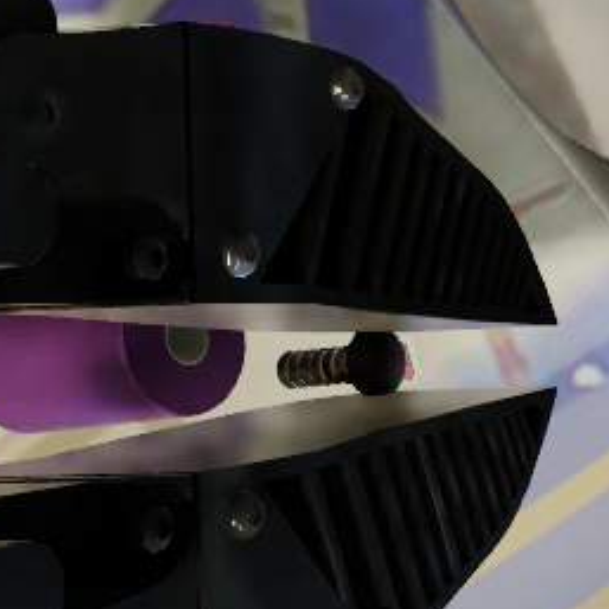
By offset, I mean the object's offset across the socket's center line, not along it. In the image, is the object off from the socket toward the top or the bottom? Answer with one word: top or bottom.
bottom
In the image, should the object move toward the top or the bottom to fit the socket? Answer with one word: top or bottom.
top
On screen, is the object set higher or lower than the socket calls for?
lower
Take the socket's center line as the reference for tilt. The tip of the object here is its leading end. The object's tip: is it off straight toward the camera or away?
Away, by 3°.
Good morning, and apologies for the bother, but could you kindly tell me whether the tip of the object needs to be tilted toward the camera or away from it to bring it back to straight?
Toward
